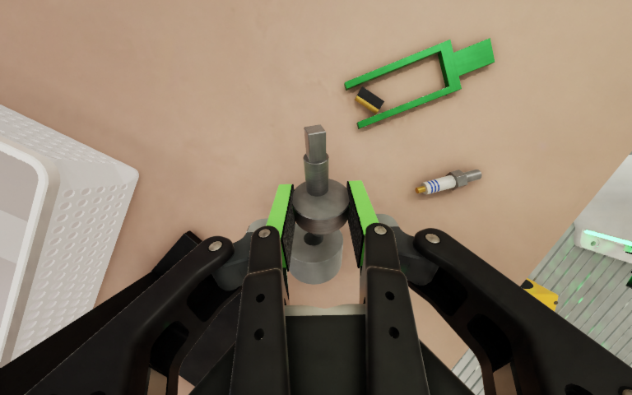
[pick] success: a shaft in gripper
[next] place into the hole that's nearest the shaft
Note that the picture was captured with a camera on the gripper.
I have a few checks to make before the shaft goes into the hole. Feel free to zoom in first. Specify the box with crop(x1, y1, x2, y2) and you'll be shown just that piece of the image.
crop(260, 170, 360, 270)
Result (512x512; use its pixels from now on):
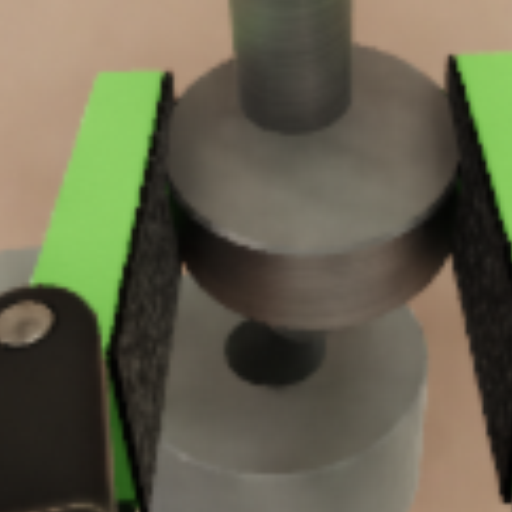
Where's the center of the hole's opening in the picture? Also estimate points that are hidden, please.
(275, 347)
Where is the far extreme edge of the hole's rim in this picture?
(274, 311)
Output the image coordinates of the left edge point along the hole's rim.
(224, 349)
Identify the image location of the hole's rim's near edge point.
(276, 387)
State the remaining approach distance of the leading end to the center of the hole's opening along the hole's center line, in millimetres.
8 mm
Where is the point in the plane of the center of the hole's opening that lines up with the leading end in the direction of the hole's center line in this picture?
(305, 345)
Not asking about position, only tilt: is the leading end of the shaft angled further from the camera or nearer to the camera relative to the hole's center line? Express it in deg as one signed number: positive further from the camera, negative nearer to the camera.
10
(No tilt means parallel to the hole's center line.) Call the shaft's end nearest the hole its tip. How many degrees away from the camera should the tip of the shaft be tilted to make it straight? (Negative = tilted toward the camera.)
-10°
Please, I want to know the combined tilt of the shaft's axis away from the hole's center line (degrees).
10°
